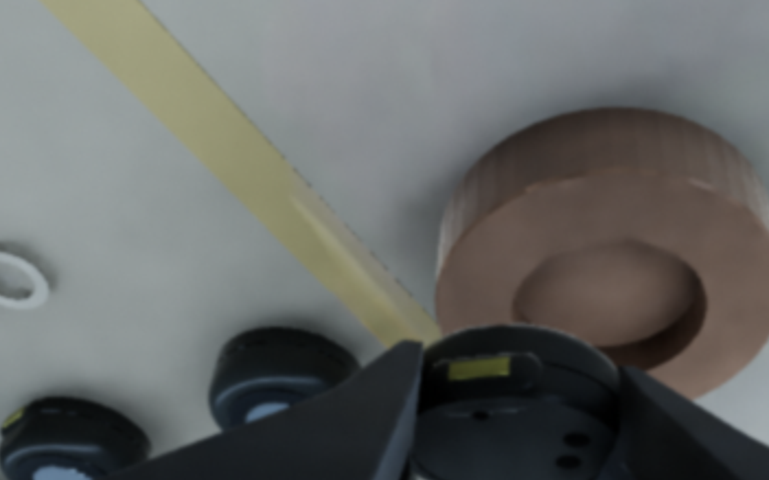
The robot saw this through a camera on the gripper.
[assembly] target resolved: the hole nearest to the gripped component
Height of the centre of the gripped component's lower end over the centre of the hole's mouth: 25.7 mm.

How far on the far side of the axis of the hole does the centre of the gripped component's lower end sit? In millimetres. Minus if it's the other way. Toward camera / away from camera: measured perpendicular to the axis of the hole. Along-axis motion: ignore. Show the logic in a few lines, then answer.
Leading end at x=514, y=370, hole at x=607, y=313
Gap along the axis ≈ 25.7 mm
Pushed straight in, it lands at x=516, y=241
Its miss has a component of 75.6 px nearer to the camera
Scale that way ≈ 4.76 px/mm
Offset = 75.6 / 4.76 = 15.9 mm
=> -15.9

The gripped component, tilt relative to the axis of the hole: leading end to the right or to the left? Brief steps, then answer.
Leading end at x=514, y=370
10 mm back along its center line: x=510, y=436
If it were straight, that would be at x=513, y=429
The difference has a component of 3.3 px to the left
At about 7.83 px/mm, that's 3.3 / 7.83 = 0.4 mm
Its rear end leans asin(0.4 / 10) = 2° that way, so its leading end points to the right
=> Right

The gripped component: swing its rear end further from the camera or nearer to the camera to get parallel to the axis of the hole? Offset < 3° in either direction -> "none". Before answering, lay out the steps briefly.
If it were straight, the gripped component would be seen about 48° from end-on
It's seen about 58° from end-on
Its rear end leans 58 - 48 = 10° further from the camera, so its leading end points nearer to the camera
=> Nearer

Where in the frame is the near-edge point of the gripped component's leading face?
x=506, y=313
